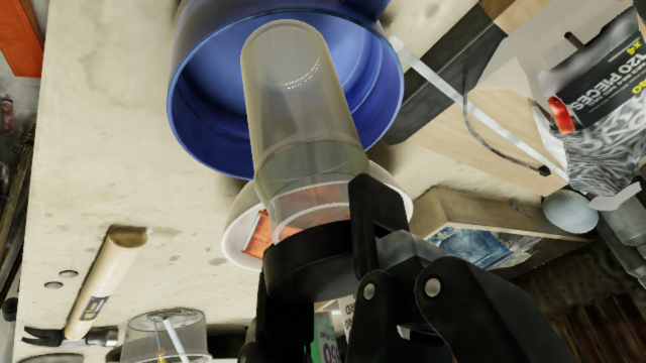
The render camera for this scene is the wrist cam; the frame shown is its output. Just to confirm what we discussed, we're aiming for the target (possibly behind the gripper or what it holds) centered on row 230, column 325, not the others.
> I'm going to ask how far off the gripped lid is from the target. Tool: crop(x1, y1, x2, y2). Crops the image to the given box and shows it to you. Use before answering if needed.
crop(260, 120, 480, 340)
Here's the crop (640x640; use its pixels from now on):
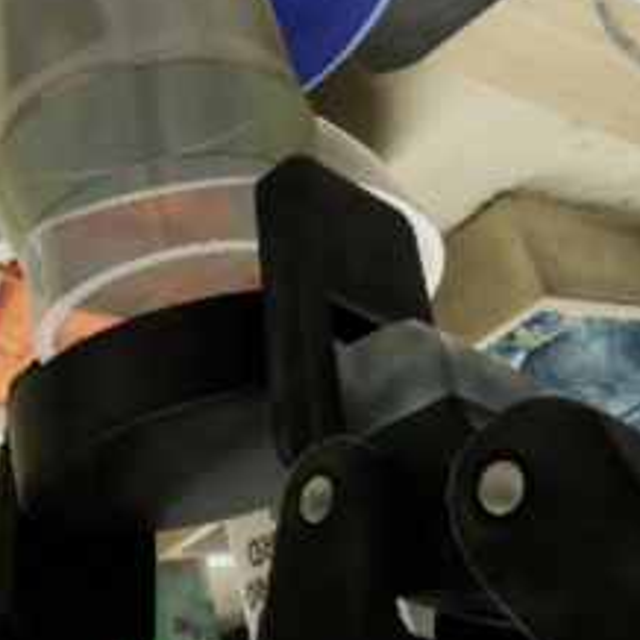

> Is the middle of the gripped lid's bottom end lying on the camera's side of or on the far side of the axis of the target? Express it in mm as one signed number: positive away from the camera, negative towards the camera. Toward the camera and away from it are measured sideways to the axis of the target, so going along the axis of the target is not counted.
1.8

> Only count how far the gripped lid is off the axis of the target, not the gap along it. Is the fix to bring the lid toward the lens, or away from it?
Toward the lens, 1.8 mm.

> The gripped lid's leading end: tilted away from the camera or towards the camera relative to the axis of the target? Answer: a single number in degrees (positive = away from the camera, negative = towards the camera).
-1

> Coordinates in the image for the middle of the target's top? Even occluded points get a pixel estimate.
(188, 322)

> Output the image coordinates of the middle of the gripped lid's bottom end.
(202, 382)

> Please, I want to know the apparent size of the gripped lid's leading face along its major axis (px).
394

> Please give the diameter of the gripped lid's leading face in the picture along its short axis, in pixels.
146

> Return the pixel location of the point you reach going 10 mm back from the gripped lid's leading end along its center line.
(221, 458)

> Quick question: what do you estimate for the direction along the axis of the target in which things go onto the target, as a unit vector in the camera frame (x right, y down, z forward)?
[-0.21, -0.82, 0.54]

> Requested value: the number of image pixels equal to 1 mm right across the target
7.7

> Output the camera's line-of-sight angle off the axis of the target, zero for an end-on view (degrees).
65

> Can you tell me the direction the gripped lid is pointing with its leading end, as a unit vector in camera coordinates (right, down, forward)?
[-0.21, -0.82, 0.52]

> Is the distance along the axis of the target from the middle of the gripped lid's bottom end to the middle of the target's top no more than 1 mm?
no

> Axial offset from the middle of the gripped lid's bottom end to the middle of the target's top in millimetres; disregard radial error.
7.9 mm

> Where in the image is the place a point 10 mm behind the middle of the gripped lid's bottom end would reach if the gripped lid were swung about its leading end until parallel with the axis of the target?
(220, 457)

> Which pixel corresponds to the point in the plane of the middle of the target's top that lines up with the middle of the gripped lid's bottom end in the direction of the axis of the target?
(190, 327)
